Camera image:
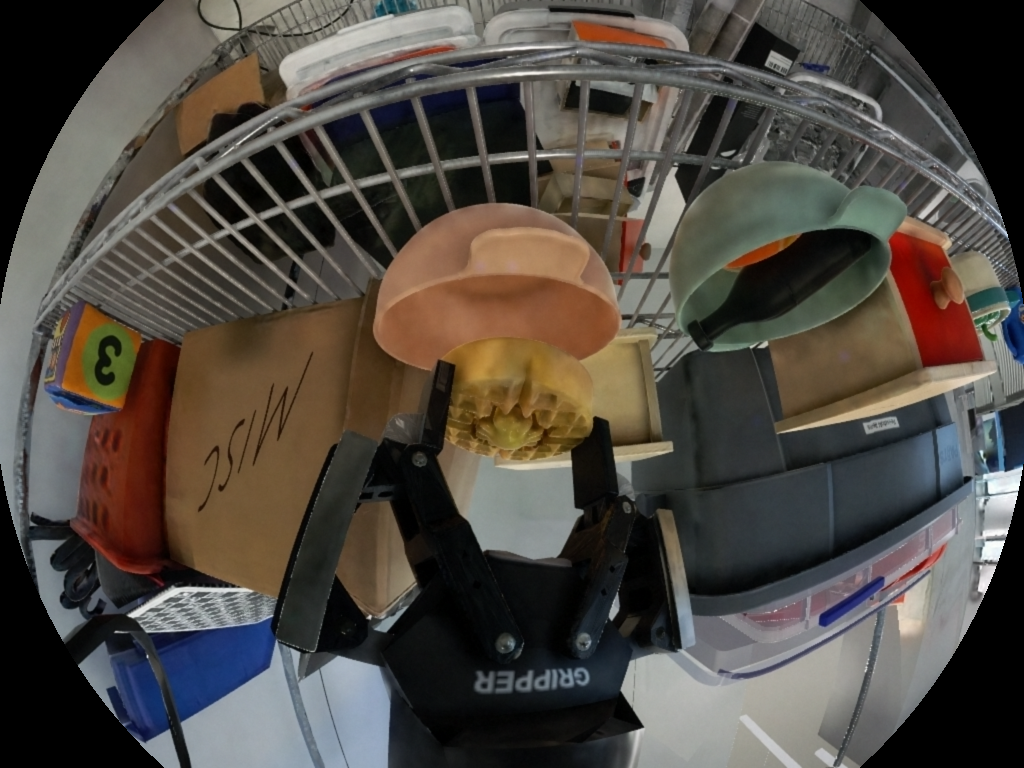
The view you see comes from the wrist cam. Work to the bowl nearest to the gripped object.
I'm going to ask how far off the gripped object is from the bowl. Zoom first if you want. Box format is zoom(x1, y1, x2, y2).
zoom(210, 140, 670, 600)
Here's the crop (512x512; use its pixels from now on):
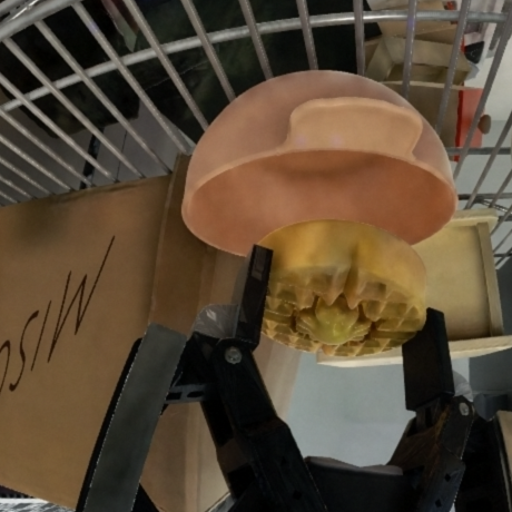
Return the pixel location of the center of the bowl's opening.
[320, 222]
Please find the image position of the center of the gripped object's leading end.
[337, 275]
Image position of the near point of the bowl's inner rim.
[314, 151]
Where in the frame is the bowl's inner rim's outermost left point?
[194, 230]
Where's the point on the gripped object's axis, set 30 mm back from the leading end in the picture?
[331, 339]
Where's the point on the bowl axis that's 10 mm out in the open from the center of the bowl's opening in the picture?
[321, 244]
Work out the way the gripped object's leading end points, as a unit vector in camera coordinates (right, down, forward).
[0.08, -0.81, 0.58]
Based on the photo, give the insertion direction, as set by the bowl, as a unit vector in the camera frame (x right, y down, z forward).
[-0.05, -0.96, 0.27]
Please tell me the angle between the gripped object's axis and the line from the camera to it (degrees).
55°
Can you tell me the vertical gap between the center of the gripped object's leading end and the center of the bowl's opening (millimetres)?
24 mm
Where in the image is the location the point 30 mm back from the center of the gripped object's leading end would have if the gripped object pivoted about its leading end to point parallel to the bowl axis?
[341, 346]
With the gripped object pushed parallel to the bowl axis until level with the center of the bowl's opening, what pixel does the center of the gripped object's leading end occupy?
[334, 222]
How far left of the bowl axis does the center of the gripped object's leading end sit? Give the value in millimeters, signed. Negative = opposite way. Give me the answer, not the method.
-6
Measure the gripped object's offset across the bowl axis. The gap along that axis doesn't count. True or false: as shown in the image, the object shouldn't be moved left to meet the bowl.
False
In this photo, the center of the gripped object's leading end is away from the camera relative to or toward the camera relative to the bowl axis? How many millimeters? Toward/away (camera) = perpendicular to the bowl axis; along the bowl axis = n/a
away, 1 mm
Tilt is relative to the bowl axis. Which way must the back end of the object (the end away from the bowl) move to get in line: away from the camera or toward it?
Away from the camera
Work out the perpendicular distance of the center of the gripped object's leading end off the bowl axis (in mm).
6 mm
